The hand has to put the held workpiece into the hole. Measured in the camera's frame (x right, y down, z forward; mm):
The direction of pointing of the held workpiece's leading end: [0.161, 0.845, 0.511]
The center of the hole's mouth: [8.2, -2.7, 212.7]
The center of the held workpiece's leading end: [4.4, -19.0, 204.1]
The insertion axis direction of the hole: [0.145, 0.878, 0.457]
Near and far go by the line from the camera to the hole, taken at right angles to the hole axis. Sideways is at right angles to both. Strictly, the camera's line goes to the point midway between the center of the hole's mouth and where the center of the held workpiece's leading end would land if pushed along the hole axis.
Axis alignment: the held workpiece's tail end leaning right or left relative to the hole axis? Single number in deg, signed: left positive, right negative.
+1.1

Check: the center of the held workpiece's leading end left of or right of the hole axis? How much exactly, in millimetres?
Left, 1.1 mm

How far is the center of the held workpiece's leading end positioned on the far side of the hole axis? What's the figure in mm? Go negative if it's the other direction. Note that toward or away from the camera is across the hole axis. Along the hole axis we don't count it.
-0.1

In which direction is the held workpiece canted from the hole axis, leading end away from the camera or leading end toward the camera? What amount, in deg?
Away, 3.6°
